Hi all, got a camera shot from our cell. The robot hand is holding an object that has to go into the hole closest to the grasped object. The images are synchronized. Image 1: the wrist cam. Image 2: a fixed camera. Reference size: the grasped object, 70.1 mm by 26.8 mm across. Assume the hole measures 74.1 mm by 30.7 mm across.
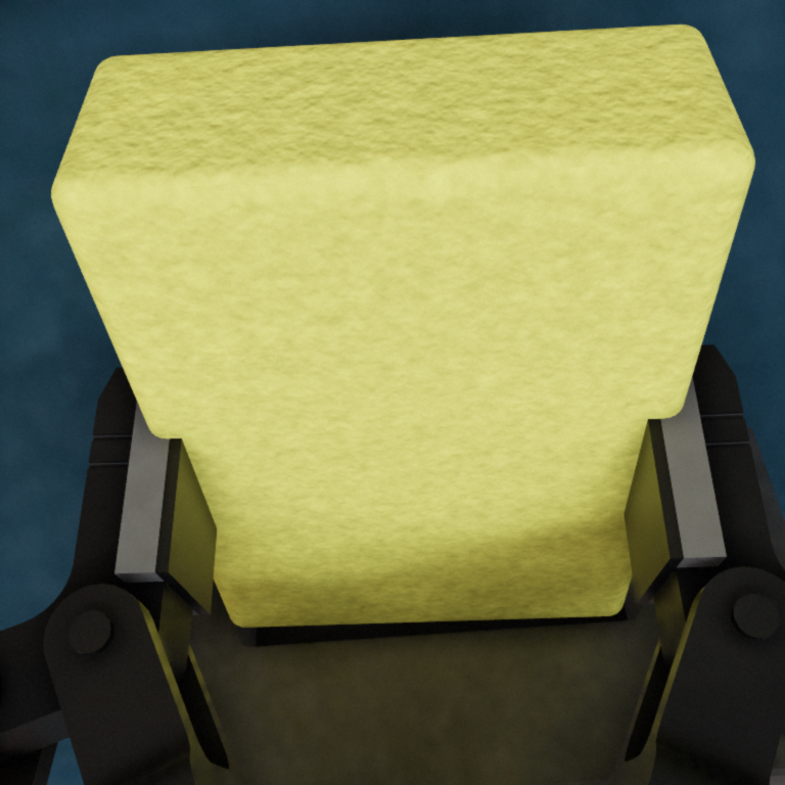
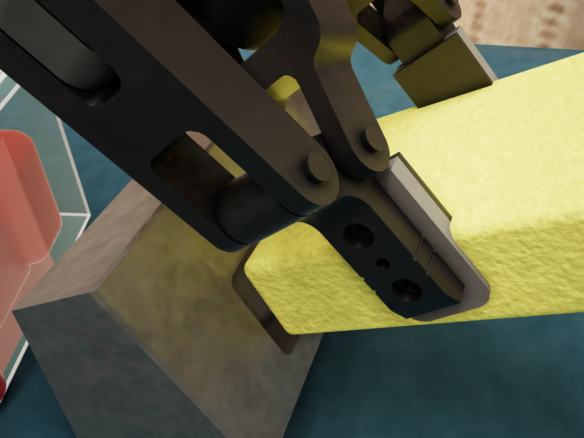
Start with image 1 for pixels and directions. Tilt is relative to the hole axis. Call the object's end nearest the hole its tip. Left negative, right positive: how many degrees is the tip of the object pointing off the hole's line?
-2°

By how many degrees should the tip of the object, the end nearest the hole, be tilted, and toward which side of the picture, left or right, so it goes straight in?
2° to the right

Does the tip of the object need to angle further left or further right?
Further right

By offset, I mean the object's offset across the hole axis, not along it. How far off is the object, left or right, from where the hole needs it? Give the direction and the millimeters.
2 mm left

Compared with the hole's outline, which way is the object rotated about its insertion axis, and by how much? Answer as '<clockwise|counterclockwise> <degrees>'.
clockwise 2

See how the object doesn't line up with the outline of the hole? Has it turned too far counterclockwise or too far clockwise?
clockwise

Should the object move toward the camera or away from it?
away

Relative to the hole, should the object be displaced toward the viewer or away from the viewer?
Away from the viewer

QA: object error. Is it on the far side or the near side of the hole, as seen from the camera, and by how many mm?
Near side, 2 mm
